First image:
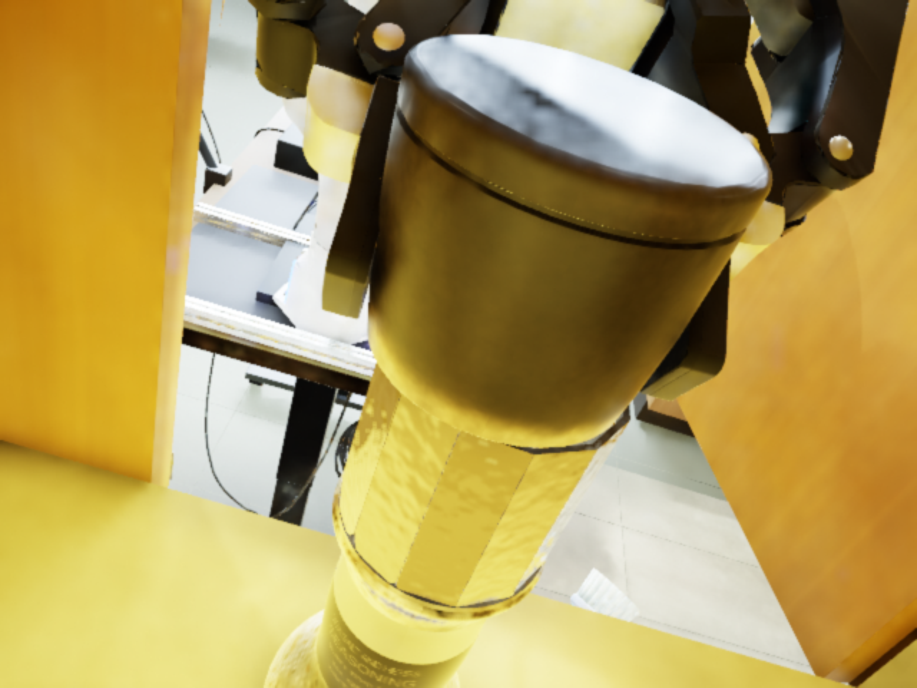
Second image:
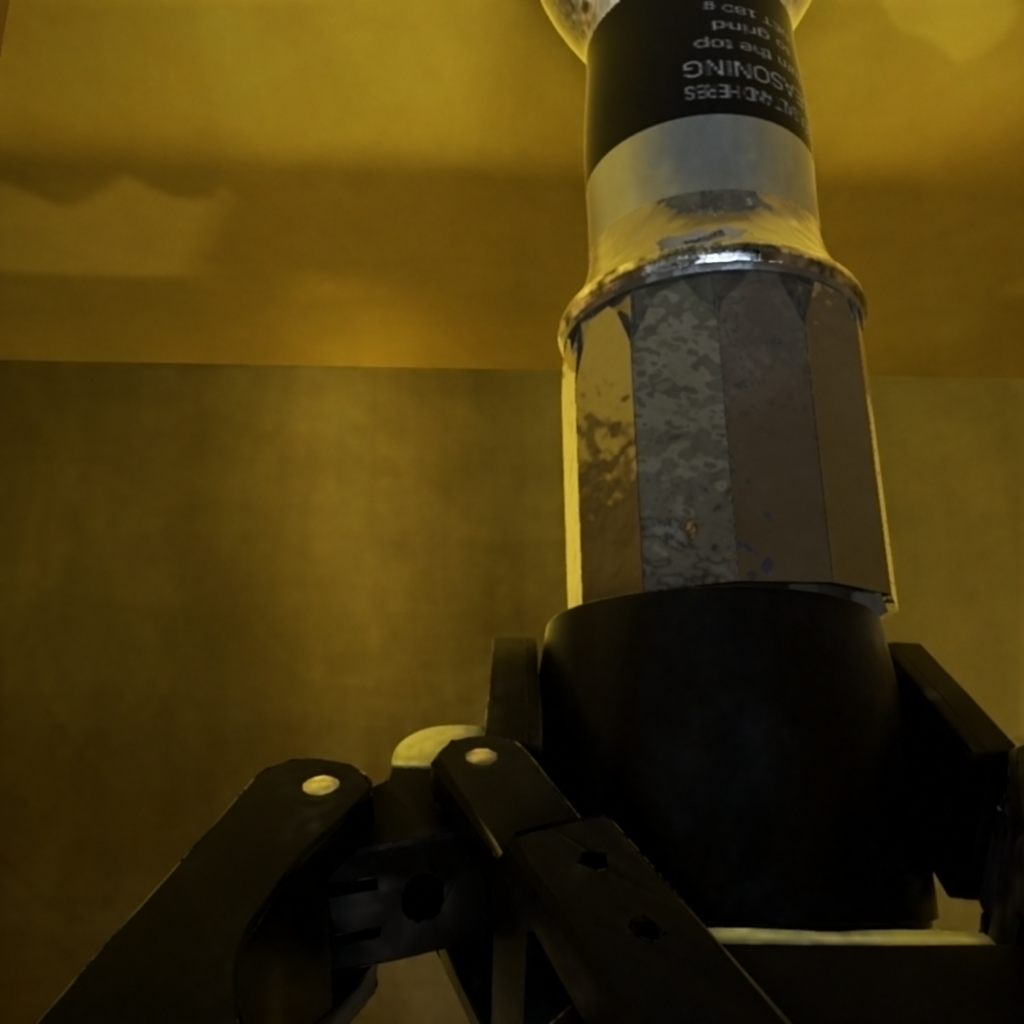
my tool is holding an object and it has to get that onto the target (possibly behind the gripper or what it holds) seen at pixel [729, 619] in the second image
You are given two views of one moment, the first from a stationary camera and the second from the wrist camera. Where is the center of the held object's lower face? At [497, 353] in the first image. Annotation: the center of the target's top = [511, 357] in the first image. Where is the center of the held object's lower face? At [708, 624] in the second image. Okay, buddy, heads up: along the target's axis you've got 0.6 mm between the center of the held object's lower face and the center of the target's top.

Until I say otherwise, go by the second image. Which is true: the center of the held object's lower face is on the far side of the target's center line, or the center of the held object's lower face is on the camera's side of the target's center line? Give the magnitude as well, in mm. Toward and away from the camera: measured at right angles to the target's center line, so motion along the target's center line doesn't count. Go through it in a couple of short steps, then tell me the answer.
The second image: leading end at [708, 624], target at [729, 619]
The first image: leading end at [497, 353], target at [511, 357]
Let g be the gap along the axis, d the offset away from the second image's camera, and s the offset to the right in the second image
s ≈ -3.2 mm
In the second image it looks 0.6 mm out along the axis: 0.98 g + 0.2 d = 0.6
In the first image it looks -0.4 mm out along the axis: 0.82 g - 0.52 d + 0.25 s = -0.4
Solving: g = 0.6 mm, d = 0.1 mm
Answer: 0.1 mm to the far side
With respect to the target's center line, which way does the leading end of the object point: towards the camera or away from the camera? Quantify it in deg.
1 degree away
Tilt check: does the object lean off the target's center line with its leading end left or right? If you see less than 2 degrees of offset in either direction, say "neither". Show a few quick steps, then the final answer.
Leading end at [708, 624]
30 mm back along its center line: [718, 824]
If it were straight, that would be at [722, 824]
The difference has a component of 4.1 px left
At about 6.89 px/mm, that's 4.1 / 6.89 = 0.6 mm
Its rear end leans asin(0.6 / 30) = 1° that way, so its leading end points right
Answer: neither
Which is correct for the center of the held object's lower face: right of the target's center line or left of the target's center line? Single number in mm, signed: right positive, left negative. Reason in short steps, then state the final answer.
Leading end at [708, 624], target at [729, 619]
Gap along the axis ≈ 0.6 mm
Pushed straight on, it lands at [708, 620]
Its miss has a component of 20.9 px left
Scale that way ≈ 6.51 px/mm
Offset = 20.9 / 6.51 = 3.2 mm
Answer: -3.2
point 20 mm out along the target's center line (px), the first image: [548, 273]
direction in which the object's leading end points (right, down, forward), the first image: [-0.27, 0.77, 0.58]
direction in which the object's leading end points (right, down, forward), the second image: [0.01, -0.95, 0.32]
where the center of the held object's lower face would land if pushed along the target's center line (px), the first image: [496, 355]
